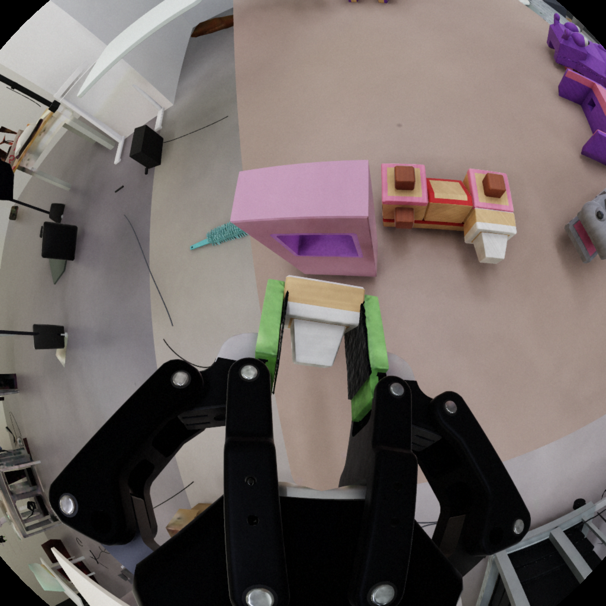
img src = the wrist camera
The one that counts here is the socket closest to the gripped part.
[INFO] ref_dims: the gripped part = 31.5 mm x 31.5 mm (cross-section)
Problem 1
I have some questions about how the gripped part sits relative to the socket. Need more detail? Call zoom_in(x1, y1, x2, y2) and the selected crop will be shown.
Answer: zoom_in(190, 110, 460, 380)
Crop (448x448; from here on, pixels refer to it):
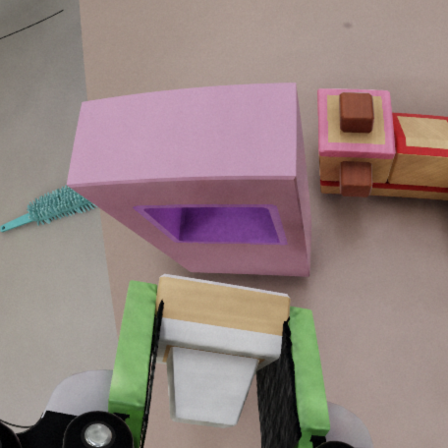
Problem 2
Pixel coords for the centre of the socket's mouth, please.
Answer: (217, 226)
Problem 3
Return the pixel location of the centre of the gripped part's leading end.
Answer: (216, 302)
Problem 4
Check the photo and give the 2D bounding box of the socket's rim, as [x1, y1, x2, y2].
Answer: [141, 207, 280, 243]
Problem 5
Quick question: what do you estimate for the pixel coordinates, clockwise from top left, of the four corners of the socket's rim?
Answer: (141, 208), (267, 207), (280, 243), (179, 241)
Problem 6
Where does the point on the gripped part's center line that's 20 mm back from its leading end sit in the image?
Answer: (207, 377)
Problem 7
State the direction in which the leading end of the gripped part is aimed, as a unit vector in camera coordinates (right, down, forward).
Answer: [0.13, -0.95, 0.27]
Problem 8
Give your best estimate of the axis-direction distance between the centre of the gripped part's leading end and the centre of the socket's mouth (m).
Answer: 0.027
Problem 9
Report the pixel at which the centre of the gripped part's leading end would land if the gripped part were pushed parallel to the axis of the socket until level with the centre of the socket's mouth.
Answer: (224, 205)
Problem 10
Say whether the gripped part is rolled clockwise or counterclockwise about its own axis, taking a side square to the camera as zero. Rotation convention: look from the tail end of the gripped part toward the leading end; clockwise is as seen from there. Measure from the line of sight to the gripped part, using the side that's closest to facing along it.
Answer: clockwise
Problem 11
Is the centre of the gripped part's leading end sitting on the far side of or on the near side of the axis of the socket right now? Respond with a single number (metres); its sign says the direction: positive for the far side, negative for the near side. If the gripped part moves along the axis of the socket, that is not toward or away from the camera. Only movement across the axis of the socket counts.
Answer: -0.021
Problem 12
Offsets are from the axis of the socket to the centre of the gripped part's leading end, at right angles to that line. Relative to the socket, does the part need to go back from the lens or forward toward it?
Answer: Back from the lens, 21 mm.
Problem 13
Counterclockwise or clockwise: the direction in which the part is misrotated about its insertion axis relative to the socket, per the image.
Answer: clockwise
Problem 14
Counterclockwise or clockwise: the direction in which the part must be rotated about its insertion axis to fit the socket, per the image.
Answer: counterclockwise
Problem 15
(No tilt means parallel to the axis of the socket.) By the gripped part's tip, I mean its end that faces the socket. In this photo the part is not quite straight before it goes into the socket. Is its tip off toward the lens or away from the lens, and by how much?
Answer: Away from the lens, 11°
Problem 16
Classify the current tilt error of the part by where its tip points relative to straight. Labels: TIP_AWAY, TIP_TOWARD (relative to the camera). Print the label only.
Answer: TIP_AWAY
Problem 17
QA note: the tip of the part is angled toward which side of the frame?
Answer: Right
